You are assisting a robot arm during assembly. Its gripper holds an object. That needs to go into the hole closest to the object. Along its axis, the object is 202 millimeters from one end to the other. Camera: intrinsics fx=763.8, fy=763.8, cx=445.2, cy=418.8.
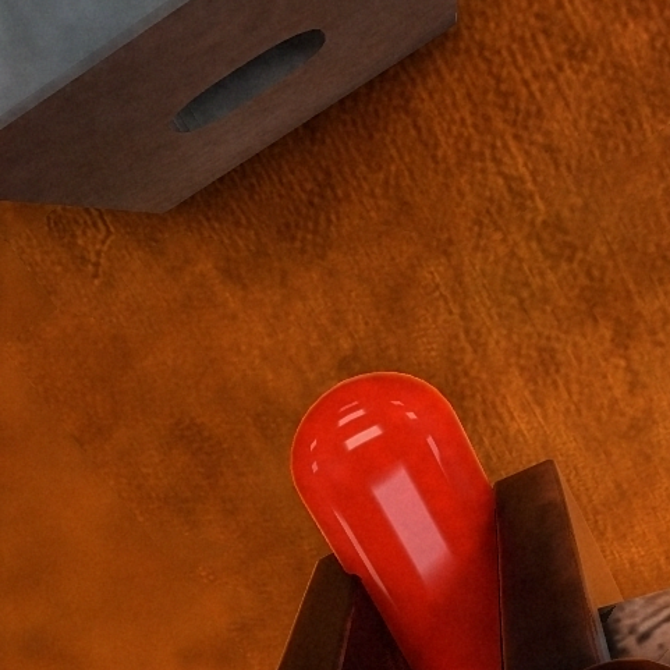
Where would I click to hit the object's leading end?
(340, 383)

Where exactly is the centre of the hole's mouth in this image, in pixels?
(248, 82)

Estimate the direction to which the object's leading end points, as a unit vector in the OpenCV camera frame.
[-0.45, -0.87, -0.21]

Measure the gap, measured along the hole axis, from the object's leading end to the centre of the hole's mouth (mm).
31.2 mm

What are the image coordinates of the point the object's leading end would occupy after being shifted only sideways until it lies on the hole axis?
(402, 336)

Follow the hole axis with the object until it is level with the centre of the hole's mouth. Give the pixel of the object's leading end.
(159, 99)

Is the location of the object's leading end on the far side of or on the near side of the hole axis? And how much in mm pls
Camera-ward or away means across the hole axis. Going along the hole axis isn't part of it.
near side, 9.7 mm

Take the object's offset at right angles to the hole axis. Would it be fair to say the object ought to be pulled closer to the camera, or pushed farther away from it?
pushed
